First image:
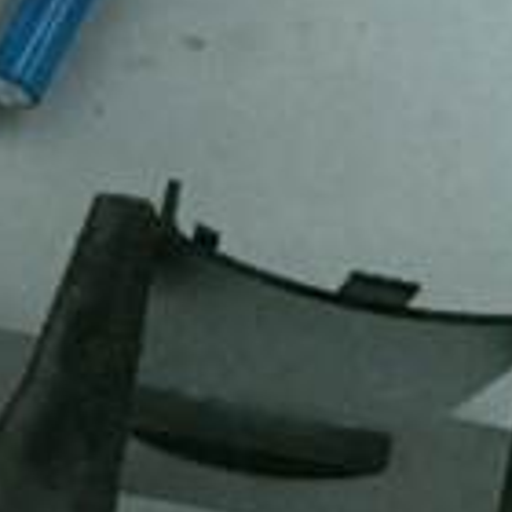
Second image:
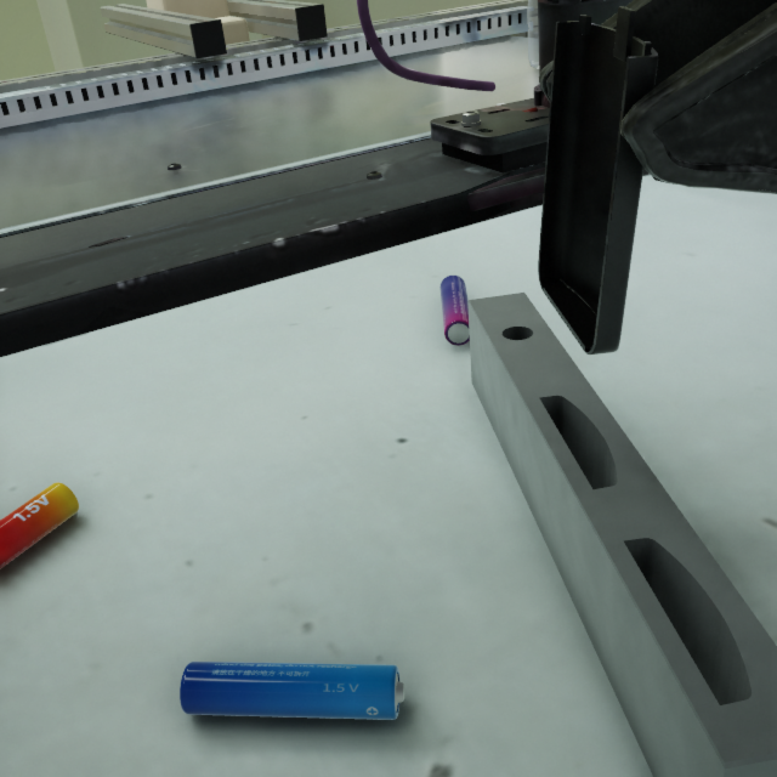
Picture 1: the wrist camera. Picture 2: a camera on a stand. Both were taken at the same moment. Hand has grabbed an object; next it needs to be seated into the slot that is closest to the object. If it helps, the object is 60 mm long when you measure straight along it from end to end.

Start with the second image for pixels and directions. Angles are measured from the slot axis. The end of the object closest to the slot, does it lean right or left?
It leans left.
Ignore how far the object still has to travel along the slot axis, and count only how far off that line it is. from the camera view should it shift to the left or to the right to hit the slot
to the right
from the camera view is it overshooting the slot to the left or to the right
to the left
